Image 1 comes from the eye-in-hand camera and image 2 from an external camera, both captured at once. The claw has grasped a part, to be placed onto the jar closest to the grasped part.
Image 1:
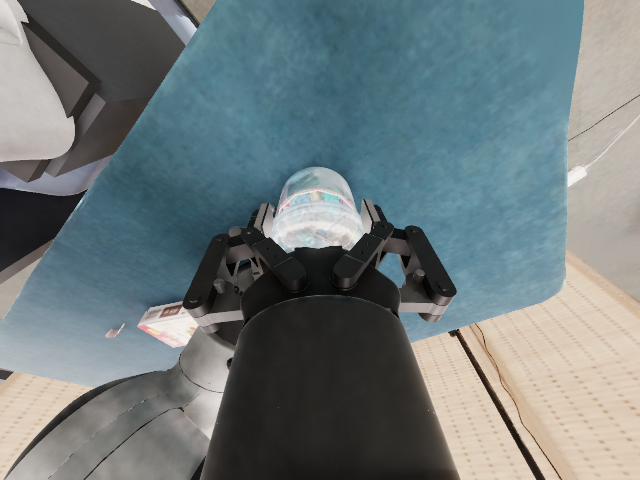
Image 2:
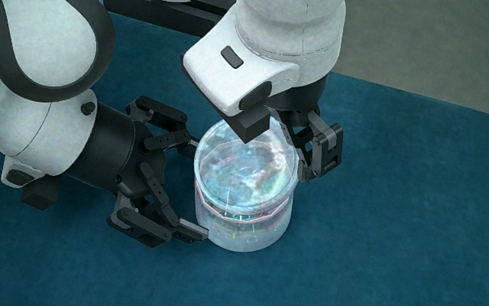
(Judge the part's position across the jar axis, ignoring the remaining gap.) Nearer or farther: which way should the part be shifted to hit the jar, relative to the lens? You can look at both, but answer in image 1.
Farther

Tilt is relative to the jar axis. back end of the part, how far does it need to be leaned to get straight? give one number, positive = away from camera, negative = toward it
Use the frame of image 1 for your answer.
-12°
